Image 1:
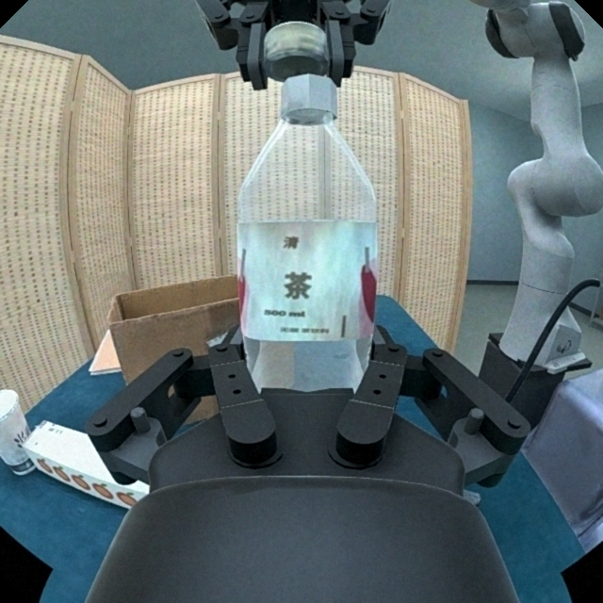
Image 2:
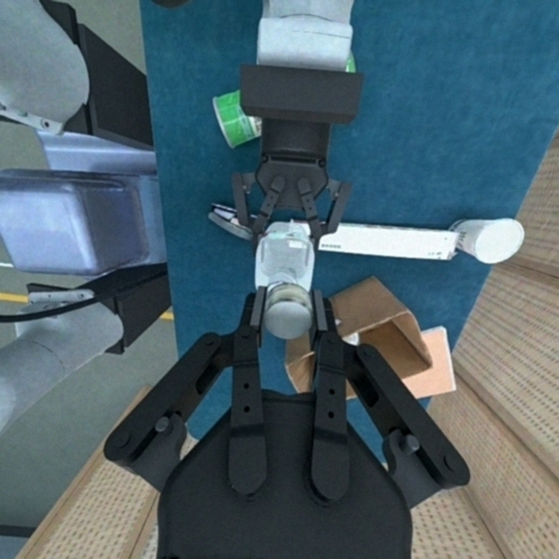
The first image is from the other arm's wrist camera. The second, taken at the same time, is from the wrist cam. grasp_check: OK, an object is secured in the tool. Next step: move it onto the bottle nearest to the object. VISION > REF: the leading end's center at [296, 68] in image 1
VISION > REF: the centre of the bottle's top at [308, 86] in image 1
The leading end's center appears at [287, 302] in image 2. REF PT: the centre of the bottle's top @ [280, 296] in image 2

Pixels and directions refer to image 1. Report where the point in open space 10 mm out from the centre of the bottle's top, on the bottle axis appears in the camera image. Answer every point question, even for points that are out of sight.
[308, 69]
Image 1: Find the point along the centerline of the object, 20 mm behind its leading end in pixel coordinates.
[295, 40]
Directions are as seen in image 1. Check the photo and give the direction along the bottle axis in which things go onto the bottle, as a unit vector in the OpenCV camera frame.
[0.01, 0.95, 0.31]
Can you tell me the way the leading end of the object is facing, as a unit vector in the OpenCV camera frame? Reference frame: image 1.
[0.03, 0.97, 0.25]
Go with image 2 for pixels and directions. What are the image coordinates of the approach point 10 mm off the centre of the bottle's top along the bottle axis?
[279, 302]
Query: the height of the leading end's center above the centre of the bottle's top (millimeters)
10 mm
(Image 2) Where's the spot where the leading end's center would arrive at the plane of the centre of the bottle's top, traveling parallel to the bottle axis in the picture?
[288, 296]
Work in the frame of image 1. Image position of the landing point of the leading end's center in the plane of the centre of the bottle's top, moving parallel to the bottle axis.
[296, 85]
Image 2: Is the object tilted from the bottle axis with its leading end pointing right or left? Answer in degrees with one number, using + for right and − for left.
-0.9
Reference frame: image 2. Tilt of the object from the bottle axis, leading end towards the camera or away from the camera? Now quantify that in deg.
towards, 3.0°
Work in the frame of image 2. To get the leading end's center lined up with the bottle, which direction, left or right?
left
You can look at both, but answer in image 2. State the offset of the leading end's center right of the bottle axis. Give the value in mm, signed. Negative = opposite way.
+6
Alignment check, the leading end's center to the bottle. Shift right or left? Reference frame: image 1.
right
